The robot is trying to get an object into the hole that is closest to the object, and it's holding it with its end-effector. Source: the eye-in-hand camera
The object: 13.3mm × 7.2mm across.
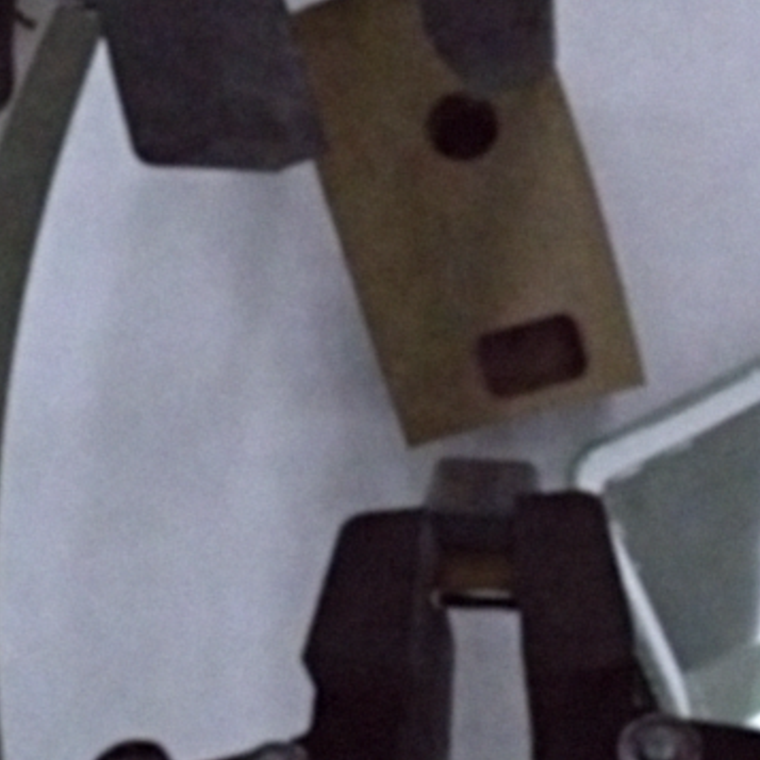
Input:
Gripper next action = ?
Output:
Twist the object 19° counterclockwise, as seen from its tail end. Move the object 6.6 mm right and 10.3 mm up in the image. Then slide it straight in.

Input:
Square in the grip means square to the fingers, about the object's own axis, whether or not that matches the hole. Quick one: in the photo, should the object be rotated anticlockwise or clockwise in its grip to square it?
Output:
It should be rotated anticlockwise in its grip.

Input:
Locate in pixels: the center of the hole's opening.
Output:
[532, 356]

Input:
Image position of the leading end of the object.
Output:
[485, 486]

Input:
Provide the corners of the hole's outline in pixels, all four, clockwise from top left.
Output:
[471, 337], [574, 309], [592, 375], [490, 403]

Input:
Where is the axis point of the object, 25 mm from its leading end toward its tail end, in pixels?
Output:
[478, 596]

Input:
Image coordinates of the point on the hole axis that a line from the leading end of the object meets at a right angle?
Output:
[544, 404]
